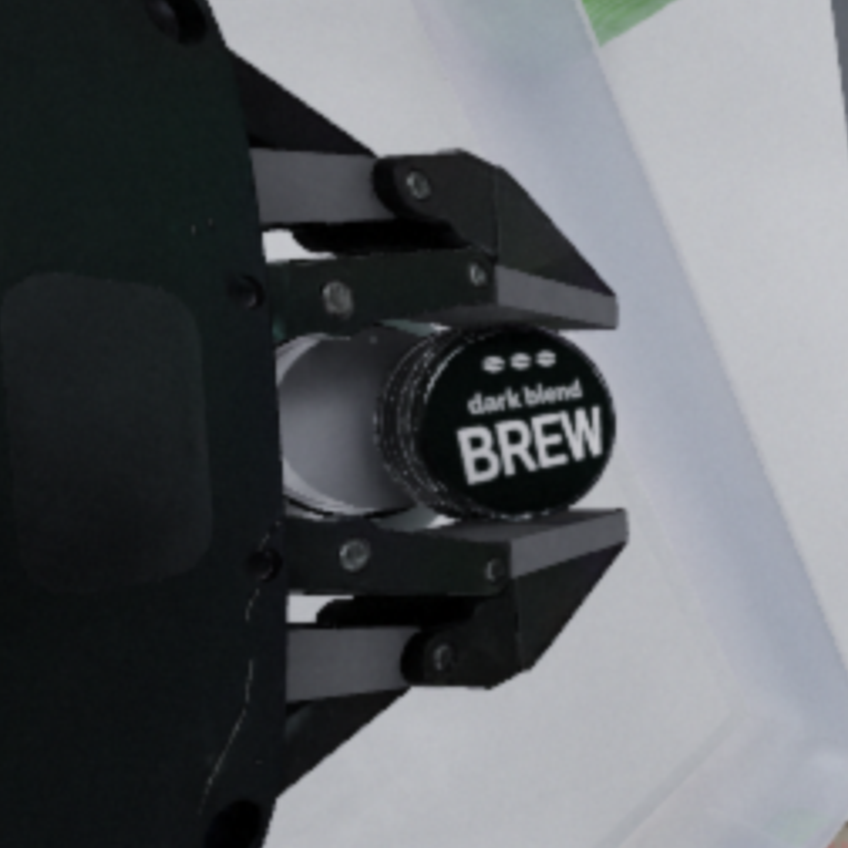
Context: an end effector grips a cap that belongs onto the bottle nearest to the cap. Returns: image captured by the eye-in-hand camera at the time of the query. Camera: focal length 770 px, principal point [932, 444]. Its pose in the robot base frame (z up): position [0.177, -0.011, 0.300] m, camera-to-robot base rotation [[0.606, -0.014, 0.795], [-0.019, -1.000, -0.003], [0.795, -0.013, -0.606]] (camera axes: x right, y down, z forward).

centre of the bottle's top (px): [389, 418]
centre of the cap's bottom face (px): [483, 424]
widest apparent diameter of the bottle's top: 213 px
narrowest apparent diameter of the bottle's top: 180 px
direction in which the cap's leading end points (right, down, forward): [-0.81, 0.00, 0.59]
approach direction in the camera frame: [-0.80, 0.01, 0.61]
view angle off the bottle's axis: 18 degrees
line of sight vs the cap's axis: 24 degrees
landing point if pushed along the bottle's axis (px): [476, 424]
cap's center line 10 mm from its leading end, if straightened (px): [506, 422]

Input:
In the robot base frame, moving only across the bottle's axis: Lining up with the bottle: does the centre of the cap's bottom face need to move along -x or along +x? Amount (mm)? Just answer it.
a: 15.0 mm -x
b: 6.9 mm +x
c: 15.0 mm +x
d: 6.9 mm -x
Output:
a

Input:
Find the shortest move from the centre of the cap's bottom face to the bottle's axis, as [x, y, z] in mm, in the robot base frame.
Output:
[-15.0, 1.0, 0.0]

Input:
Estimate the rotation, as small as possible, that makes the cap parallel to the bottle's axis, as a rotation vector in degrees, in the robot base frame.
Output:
[0, -1, 0]

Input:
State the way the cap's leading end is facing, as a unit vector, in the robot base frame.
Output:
[-0.02, 0.01, -1.00]

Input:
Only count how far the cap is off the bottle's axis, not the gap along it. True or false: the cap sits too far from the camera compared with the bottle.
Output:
True

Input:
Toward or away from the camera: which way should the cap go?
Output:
Toward the camera
